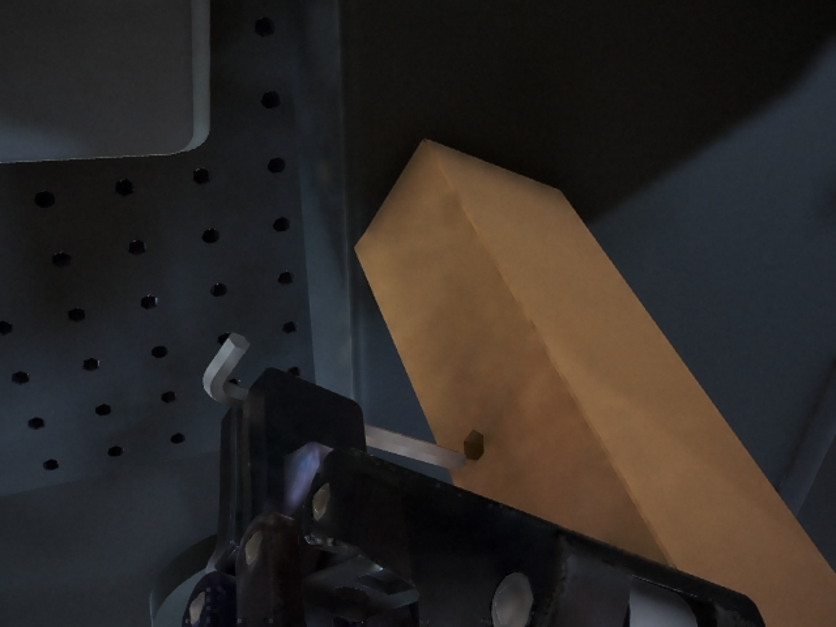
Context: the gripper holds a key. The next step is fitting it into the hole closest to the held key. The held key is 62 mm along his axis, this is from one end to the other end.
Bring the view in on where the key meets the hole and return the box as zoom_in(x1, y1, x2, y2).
zoom_in(320, 410, 490, 580)
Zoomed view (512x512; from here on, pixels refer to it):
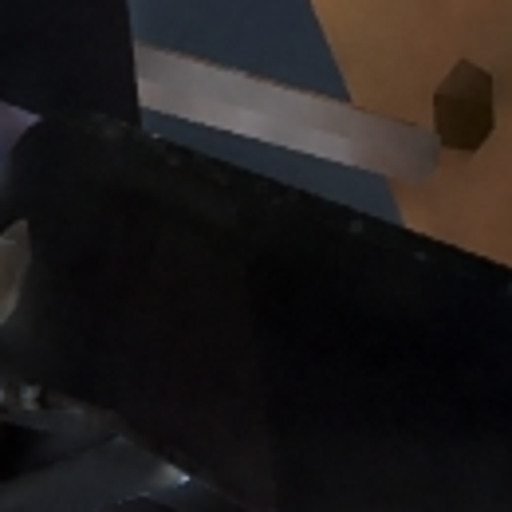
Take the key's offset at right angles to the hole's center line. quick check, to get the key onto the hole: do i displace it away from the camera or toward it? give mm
toward the camera, 0.7 mm
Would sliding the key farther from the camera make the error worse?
Yes
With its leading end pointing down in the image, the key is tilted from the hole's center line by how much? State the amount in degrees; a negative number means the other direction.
6
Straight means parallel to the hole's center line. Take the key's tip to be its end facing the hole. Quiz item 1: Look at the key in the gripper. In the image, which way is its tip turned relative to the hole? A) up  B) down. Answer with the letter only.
B
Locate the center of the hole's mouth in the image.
(463, 110)
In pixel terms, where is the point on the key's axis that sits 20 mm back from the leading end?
(195, 88)
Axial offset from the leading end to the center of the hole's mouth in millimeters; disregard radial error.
2.4 mm
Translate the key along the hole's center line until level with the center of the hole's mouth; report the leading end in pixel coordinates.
(449, 159)
